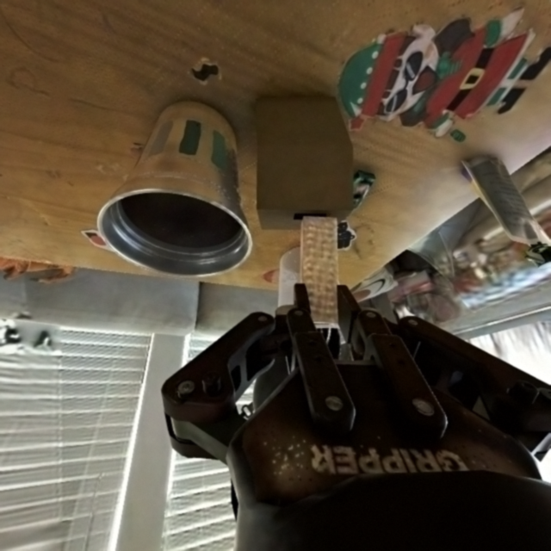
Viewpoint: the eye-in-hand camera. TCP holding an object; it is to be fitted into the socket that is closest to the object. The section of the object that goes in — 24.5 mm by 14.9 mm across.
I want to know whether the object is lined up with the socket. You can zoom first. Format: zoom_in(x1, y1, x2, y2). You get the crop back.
zoom_in(220, 170, 390, 340)
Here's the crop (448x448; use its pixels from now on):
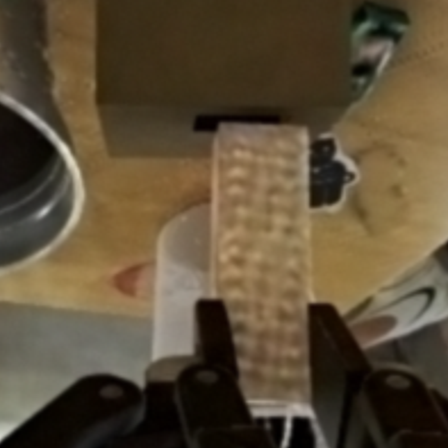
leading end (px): (258, 135)
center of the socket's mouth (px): (240, 124)
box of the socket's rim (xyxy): [191, 114, 293, 132]
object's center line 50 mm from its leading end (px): (258, 307)
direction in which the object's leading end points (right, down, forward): [0.04, -0.97, 0.22]
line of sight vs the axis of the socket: 74 degrees
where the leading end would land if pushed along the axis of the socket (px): (258, 120)
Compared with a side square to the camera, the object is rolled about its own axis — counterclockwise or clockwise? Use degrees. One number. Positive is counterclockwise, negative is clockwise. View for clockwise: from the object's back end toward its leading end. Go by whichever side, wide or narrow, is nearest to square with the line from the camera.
-11
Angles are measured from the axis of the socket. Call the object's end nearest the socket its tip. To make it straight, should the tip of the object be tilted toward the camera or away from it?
The tip should be tilted 10° toward the camera.
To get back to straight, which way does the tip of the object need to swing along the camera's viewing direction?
Toward the camera
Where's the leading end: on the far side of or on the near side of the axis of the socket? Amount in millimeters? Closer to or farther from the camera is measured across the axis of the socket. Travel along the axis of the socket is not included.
Can't tell exactly from this view: somewhere between 8.0 mm to the near side and 2.0 mm to the far side. I'd look again from closer, or from another side.
